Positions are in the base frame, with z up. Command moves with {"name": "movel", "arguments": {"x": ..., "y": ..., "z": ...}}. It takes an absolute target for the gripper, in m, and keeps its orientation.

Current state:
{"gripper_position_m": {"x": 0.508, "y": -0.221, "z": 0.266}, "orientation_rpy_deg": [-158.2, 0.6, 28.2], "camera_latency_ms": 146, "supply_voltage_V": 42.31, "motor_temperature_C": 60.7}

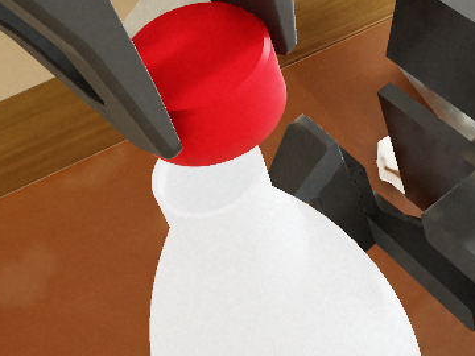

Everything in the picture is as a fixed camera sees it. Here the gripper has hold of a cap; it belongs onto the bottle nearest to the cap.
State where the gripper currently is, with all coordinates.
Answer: {"x": 0.508, "y": -0.221, "z": 0.266}

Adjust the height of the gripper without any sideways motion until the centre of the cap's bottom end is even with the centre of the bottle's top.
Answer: {"name": "movel", "arguments": {"x": 0.508, "y": -0.221, "z": 0.250}}
